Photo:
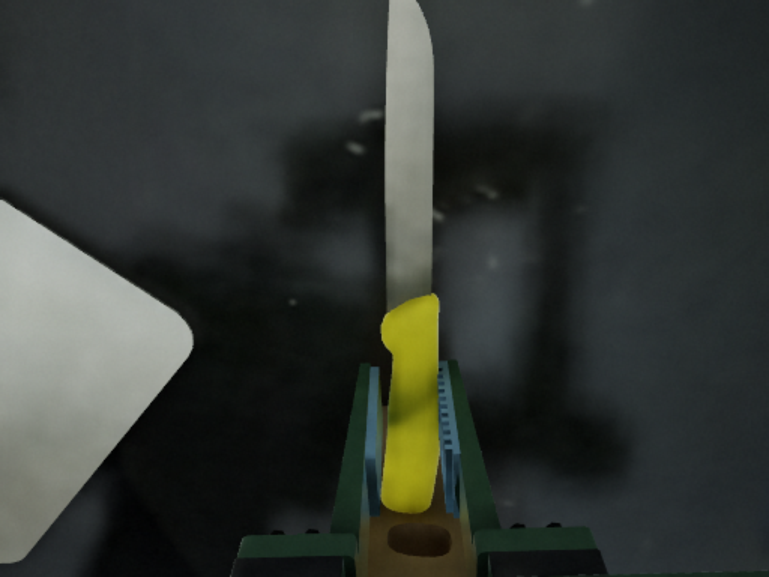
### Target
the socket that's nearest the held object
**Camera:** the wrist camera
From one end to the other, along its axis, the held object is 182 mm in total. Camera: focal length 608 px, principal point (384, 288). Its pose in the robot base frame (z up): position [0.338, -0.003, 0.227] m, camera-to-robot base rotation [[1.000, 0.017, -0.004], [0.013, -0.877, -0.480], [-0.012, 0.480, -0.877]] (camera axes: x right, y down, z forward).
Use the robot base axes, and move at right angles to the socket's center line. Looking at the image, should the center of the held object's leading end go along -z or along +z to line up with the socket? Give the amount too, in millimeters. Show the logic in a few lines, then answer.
Move right ≈ 5.0 mm, along [1.00, 0.00, 0.07]
Move farther from the camera ≈ -13.0 mm, along [0.07, 0.00, -1.00]
z: 5.0 × 0.07 + -13.0 × -1.0 = 13.4 mm
Answer: +z, 13.4 mm
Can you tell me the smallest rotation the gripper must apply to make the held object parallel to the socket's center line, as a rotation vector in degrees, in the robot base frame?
[0, 0, 0]
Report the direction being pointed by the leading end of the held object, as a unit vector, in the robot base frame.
[0.00, -1.00, 0.01]
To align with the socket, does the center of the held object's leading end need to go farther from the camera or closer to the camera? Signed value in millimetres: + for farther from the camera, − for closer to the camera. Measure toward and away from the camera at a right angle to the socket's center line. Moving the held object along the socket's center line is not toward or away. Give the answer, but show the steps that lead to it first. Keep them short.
Leading end at (407, 508), socket at (419, 539)
Gap along the axis ≈ 1.0 mm
Pushed straight in, it lands at (407, 510)
Its miss has a component of 28.3 px farther from the camera
Scale that way ≈ 2.18 px/mm
Offset = 28.3 / 2.18 = 13.0 mm
Answer: -13.0
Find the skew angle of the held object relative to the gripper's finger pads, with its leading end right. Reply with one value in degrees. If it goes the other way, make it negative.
-4
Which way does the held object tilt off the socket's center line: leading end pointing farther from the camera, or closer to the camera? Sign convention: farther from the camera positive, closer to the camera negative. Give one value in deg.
0
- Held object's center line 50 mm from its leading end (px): (412, 405)
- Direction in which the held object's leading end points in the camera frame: [-0.01, 0.88, 0.47]
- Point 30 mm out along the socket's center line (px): (422, 480)
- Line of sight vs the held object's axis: 42 deg
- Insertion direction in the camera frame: [-0.01, 0.88, 0.48]
